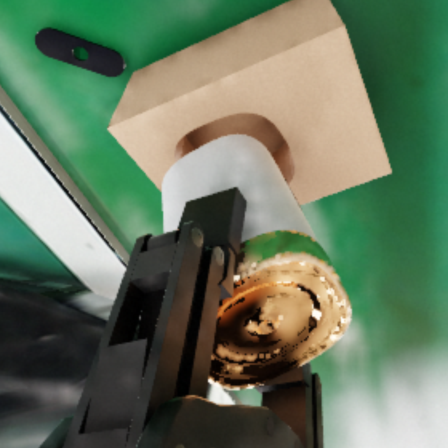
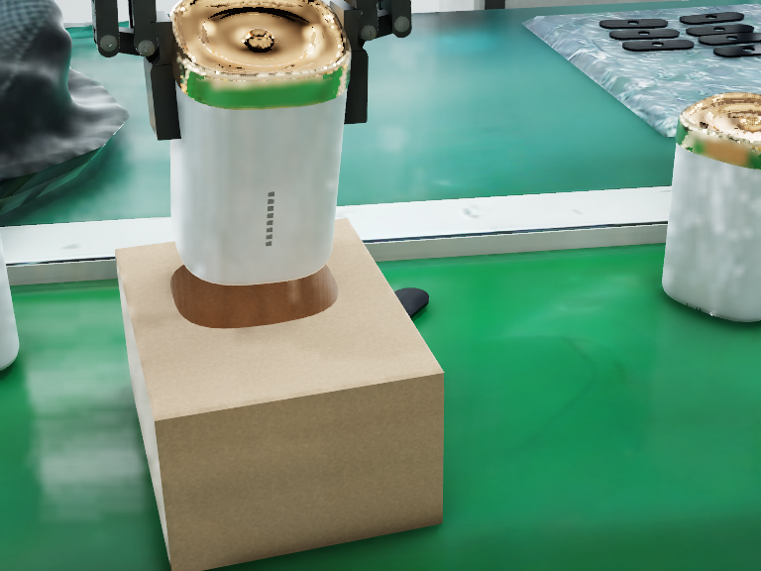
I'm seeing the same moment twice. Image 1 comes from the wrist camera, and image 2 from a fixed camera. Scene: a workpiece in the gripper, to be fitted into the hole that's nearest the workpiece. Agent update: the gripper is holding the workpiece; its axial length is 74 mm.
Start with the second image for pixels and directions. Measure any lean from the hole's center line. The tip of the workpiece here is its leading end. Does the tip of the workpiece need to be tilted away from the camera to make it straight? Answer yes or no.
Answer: no
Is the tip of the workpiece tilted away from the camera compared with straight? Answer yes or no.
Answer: yes
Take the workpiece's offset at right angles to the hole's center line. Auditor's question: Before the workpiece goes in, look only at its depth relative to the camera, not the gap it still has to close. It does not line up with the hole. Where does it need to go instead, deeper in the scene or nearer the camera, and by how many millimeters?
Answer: Nearer the camera, 4.8 mm
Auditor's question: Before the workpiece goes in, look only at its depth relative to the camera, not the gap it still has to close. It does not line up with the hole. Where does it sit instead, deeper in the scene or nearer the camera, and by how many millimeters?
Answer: Deeper in the scene, 4.8 mm
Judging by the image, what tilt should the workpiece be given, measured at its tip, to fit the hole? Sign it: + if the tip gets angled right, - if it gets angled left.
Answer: 5°
